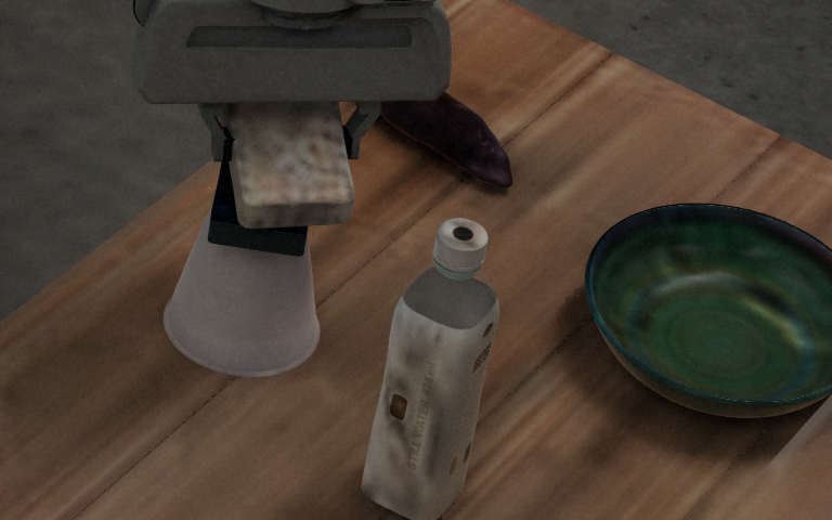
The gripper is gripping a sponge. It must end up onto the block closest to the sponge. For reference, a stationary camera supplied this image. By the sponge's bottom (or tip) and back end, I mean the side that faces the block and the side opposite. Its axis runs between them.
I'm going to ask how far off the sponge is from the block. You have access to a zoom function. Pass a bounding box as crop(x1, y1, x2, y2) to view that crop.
crop(170, 70, 430, 330)
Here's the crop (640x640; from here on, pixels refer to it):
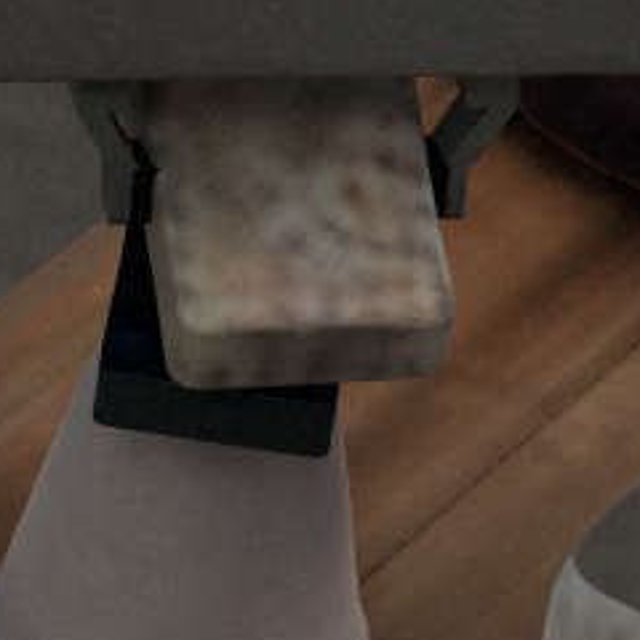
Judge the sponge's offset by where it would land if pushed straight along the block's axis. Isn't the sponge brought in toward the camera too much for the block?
Yes
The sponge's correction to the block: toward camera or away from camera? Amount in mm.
Away from camera, 15.0 mm.
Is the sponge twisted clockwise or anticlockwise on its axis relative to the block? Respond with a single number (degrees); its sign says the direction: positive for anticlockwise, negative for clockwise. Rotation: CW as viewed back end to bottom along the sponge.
14
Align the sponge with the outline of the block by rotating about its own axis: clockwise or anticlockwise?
clockwise
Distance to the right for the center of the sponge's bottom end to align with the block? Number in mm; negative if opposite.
-10.0
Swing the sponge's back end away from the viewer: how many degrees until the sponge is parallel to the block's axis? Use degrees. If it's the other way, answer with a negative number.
14
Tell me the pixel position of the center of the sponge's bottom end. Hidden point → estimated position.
(278, 209)
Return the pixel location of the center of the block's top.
(238, 216)
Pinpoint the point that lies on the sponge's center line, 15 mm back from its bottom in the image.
(286, 173)
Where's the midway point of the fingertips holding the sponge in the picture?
(281, 216)
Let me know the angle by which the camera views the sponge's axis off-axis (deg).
39
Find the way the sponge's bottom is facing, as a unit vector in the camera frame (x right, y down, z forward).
[-0.17, 0.59, 0.79]
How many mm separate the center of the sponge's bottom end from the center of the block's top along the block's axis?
15.9 mm
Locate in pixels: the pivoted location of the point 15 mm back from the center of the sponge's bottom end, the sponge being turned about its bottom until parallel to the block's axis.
(284, 164)
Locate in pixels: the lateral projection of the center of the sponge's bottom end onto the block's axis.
(245, 169)
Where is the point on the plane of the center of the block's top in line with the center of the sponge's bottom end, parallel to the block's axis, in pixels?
(271, 256)
